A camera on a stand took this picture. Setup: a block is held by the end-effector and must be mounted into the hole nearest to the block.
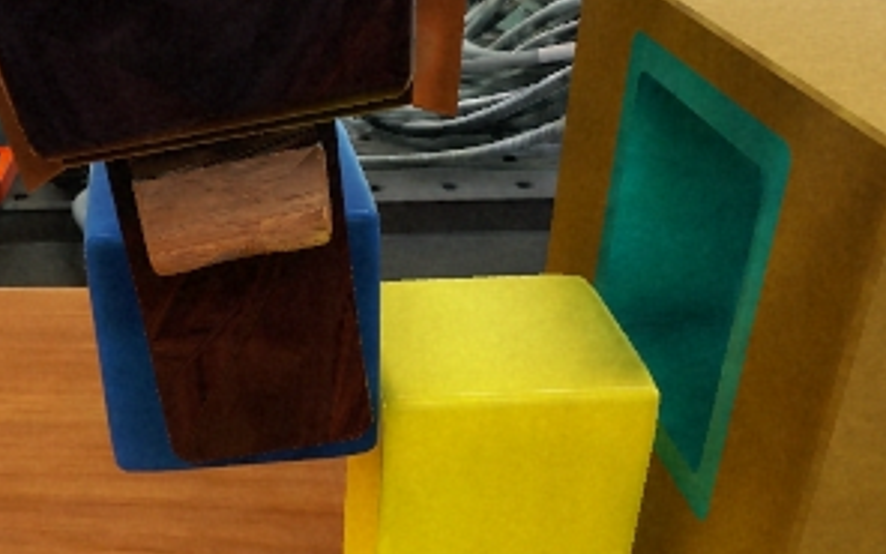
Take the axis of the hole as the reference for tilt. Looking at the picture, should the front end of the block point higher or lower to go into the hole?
lower

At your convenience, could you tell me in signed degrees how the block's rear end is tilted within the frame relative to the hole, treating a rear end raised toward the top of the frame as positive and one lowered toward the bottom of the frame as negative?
-2.8°
